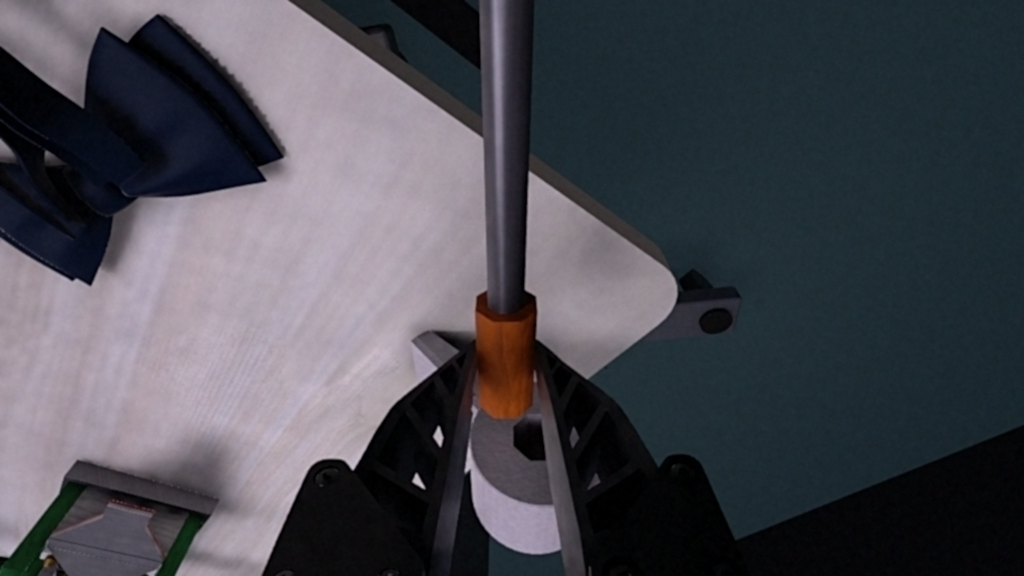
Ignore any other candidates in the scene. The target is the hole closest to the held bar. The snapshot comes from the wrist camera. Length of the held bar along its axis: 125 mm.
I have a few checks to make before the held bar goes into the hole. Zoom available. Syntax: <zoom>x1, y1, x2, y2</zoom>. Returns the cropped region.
<zoom>330, 236, 670, 576</zoom>
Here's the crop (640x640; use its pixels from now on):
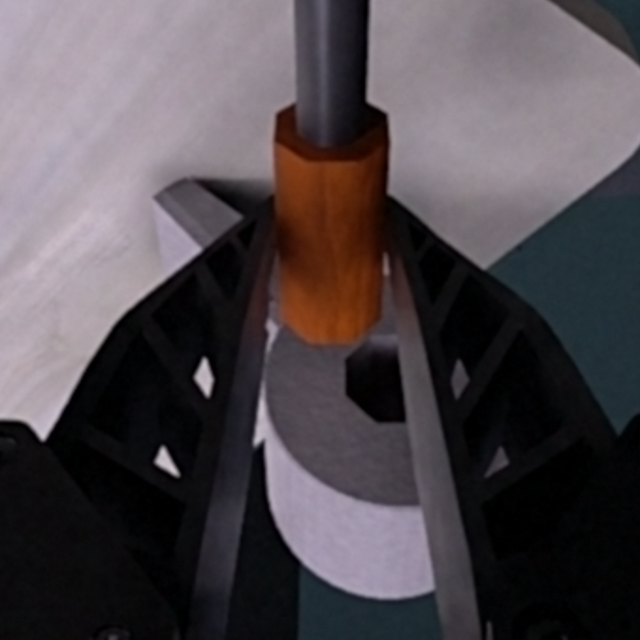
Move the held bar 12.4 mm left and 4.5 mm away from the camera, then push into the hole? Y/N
No. That move goes the wrong way. Tilt the held bar's rear end 3.9° toward the camera, pivoting on its leading end. Shift the held bar 12.4 mm right and 4.5 mm away from the camera. Then push it straight in.
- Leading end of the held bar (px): [331, 304]
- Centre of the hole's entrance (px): [394, 377]
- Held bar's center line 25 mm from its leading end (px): [331, 196]
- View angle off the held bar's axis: 41.0°
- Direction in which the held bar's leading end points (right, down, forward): [-0.01, 0.82, 0.58]
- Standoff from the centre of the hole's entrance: 27.3 mm
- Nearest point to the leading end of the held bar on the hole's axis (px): [403, 289]
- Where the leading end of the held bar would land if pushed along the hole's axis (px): [329, 392]
